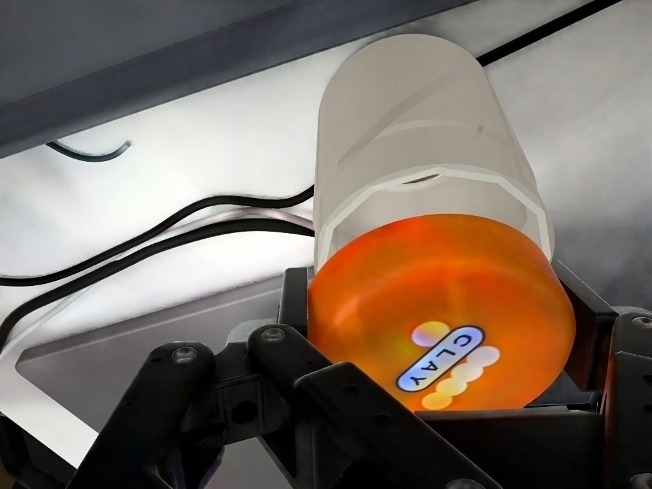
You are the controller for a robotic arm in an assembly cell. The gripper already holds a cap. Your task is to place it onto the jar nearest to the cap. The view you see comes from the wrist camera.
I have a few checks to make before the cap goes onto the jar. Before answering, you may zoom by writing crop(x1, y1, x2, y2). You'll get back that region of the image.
crop(240, 80, 620, 460)
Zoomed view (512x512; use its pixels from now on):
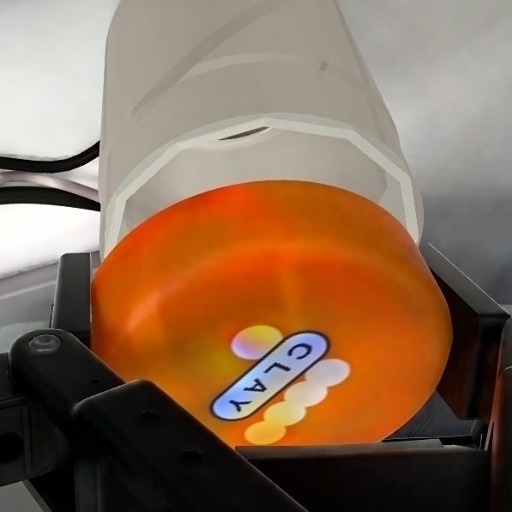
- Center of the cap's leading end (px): [251, 313]
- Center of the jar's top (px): [258, 247]
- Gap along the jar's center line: 6.8 mm
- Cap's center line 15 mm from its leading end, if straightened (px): [261, 370]
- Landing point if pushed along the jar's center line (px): [248, 290]
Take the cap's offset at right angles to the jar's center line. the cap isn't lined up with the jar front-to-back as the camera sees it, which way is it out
back, away from the camera
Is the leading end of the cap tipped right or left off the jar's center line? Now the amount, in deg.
Left, 4°
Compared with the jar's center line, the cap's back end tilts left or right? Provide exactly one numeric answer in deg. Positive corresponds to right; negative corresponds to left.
+4
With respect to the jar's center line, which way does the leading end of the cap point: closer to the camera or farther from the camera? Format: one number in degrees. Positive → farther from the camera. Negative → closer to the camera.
+1
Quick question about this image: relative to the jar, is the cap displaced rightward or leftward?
It's displaced leftward.
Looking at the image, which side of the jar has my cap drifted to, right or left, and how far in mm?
Left, 3.7 mm
